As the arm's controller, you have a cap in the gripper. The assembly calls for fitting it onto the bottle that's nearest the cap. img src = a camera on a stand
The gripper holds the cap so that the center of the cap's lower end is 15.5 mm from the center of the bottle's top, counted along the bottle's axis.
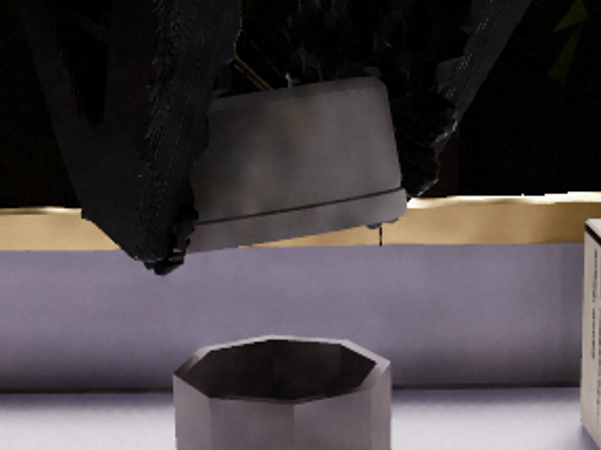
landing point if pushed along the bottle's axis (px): (276, 367)
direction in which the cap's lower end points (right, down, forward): [0.16, 0.98, 0.07]
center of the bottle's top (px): (282, 367)
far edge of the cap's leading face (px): (276, 228)
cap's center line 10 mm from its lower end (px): (258, 145)
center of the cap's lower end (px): (272, 235)
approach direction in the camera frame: [0.05, 0.96, 0.28]
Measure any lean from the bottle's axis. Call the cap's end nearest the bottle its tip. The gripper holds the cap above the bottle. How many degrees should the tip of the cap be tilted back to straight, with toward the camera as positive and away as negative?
-12°
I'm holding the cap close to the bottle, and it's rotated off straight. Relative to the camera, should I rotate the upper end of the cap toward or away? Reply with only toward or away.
toward
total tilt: 14°
